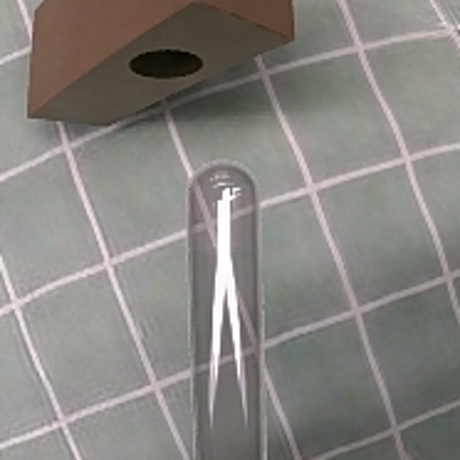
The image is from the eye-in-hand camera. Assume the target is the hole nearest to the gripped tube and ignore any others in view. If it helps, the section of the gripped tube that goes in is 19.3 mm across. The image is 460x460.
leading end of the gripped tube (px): (222, 160)
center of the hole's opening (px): (166, 64)
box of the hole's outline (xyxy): [129, 49, 203, 78]
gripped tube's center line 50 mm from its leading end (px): (227, 350)
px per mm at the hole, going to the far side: 1.4
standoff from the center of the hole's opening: 28.3 mm
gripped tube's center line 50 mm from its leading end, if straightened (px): (227, 350)
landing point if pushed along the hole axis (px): (220, 63)
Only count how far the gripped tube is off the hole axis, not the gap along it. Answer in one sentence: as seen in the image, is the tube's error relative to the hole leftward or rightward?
Its error is rightward.
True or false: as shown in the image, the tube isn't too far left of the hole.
True
